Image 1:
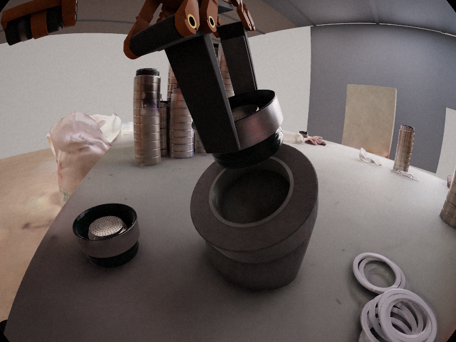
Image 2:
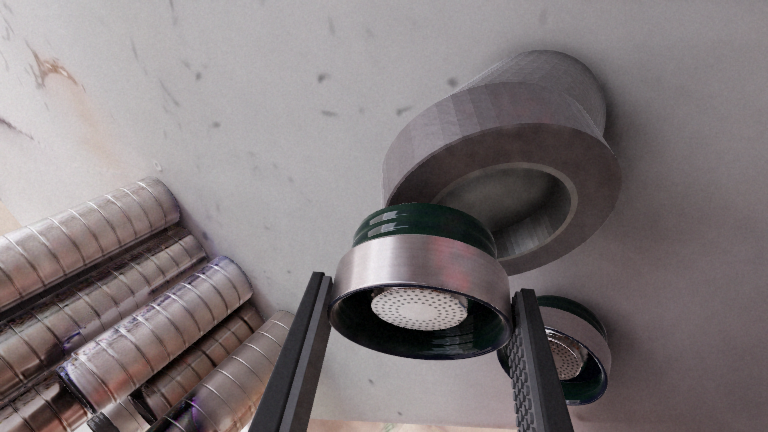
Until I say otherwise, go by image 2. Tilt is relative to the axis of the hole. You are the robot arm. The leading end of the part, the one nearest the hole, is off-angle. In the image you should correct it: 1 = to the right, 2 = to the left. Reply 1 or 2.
2
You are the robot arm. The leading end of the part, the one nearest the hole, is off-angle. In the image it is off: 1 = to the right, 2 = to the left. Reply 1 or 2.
1
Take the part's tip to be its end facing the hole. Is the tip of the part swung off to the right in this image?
Yes.
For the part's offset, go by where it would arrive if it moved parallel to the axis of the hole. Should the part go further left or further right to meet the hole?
right
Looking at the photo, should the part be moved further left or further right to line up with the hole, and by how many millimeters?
Further right, 33.7 mm
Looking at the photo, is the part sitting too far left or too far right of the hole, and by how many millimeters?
Too far left, 33.7 mm
